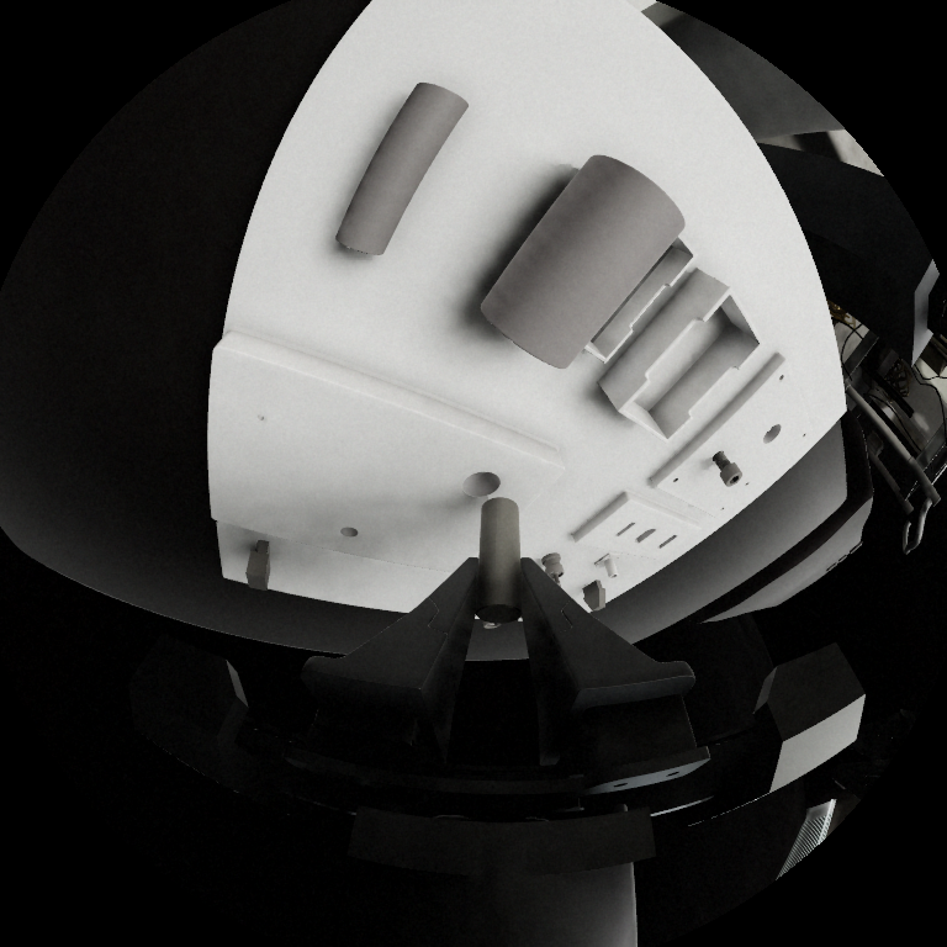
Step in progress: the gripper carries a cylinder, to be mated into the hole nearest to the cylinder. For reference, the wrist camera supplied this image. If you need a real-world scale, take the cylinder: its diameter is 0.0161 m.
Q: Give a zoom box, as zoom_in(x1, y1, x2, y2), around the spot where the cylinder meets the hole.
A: zoom_in(400, 420, 600, 620)
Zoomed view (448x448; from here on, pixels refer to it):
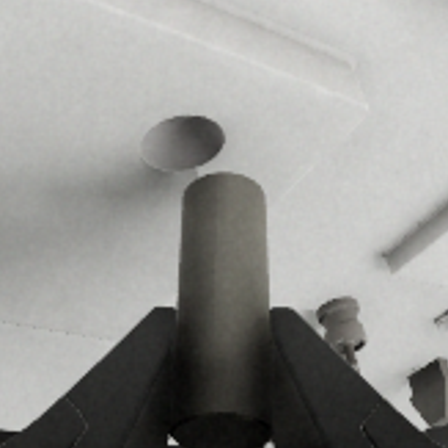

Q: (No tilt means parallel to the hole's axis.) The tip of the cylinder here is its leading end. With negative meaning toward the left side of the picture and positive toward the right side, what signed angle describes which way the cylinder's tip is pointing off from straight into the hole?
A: +9.8°

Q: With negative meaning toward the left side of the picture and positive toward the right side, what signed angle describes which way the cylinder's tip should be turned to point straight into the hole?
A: -9.8°

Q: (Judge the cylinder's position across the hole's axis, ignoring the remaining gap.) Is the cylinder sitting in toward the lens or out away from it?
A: out

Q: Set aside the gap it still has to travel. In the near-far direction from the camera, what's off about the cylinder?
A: It's too far from the camera.

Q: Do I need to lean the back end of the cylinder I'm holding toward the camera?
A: No.

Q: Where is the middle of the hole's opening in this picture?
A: (182, 144)

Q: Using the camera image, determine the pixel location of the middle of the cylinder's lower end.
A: (224, 198)

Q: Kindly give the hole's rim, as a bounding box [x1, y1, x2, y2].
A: [140, 116, 223, 171]

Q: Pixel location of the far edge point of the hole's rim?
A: (188, 170)

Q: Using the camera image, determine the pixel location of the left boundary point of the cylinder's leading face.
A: (182, 202)

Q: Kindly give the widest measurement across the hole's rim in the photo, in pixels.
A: 84

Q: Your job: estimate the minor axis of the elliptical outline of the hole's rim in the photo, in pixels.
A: 54

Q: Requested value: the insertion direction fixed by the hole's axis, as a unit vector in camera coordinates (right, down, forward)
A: [-0.13, -0.74, 0.66]

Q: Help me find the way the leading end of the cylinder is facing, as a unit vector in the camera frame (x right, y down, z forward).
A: [0.05, -0.68, 0.73]

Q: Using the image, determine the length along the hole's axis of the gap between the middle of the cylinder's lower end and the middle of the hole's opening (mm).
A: 12

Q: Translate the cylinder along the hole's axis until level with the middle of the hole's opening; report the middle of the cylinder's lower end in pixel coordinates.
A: (213, 150)

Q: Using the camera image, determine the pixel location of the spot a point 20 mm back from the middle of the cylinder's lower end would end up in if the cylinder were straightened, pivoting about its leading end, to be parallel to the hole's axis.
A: (243, 288)
